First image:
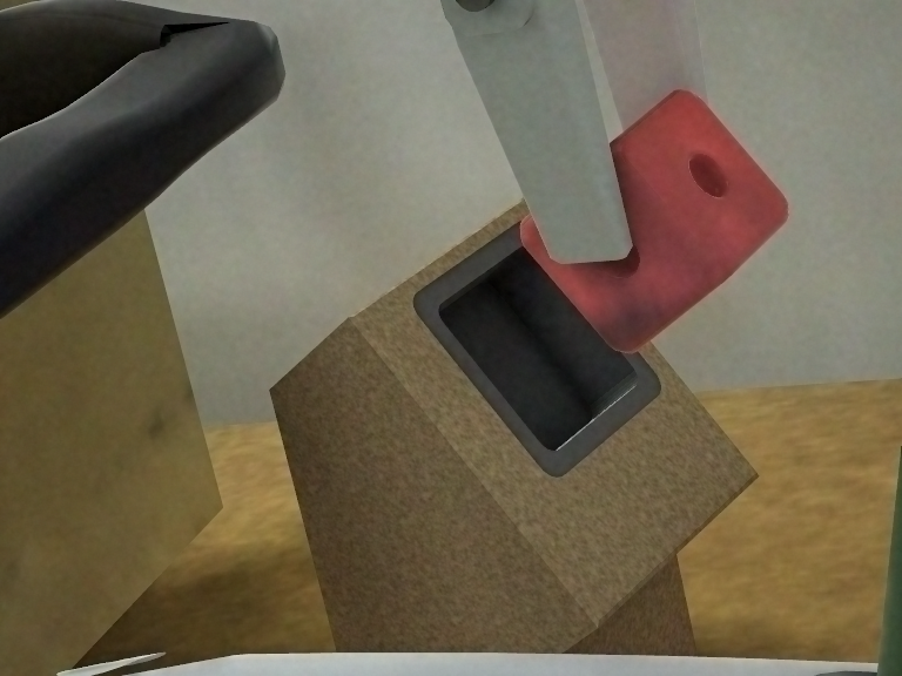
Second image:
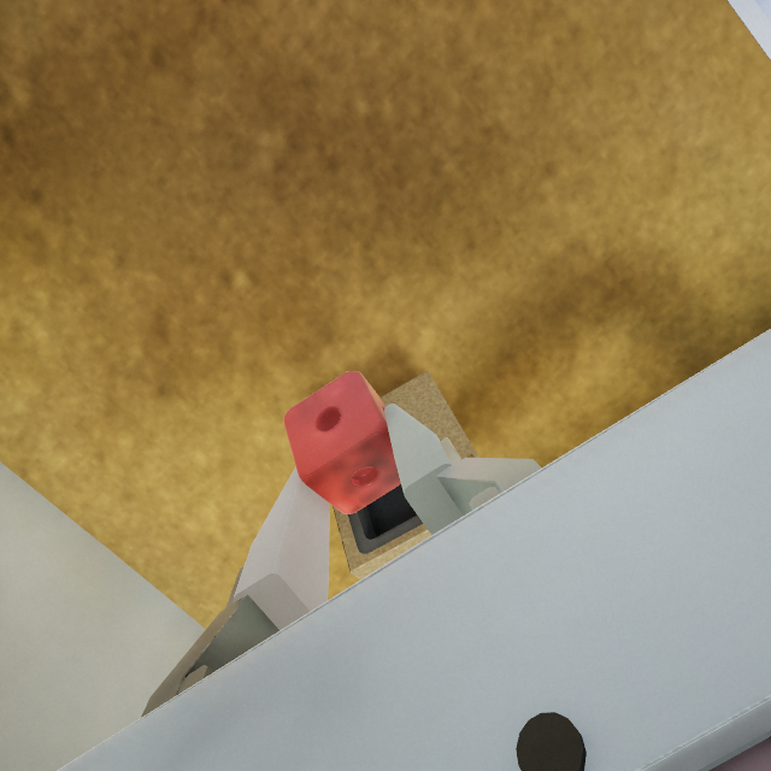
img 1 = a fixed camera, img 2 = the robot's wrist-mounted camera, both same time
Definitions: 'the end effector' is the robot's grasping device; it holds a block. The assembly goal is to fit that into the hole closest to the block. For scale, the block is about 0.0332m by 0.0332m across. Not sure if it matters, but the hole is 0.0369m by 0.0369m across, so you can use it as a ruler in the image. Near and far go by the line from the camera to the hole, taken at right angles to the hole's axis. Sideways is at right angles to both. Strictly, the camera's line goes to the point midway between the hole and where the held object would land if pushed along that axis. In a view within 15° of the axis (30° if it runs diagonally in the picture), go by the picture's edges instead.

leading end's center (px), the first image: (601, 265)
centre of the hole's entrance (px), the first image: (540, 345)
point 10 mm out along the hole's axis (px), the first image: (569, 320)
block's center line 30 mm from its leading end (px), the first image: (699, 183)
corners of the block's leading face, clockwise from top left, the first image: (507, 235), (585, 171), (691, 295), (618, 364)
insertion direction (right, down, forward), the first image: [-0.56, 0.49, 0.67]
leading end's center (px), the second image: (371, 463)
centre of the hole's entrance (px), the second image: (392, 484)
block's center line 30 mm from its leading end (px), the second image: (332, 423)
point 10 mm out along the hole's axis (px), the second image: (382, 474)
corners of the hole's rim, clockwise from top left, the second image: (345, 471), (414, 433), (446, 499), (366, 542)
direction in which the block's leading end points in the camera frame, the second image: [0.42, 0.57, 0.70]
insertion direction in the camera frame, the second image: [0.40, 0.58, 0.71]
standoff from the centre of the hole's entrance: 25.7 mm
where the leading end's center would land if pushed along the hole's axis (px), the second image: (397, 491)
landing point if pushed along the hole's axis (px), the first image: (524, 330)
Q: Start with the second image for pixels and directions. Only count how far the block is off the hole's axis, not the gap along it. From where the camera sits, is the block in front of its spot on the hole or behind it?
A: in front
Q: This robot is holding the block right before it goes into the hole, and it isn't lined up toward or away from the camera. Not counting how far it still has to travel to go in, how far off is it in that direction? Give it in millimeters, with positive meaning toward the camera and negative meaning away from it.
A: +4.3 mm
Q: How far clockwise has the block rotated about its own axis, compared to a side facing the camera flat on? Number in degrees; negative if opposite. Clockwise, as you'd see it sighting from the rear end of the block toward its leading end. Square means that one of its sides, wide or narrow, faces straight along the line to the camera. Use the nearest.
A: 16
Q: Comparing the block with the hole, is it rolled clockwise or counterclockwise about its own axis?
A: counterclockwise
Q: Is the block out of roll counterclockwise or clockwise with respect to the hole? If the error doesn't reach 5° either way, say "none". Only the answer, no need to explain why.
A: none
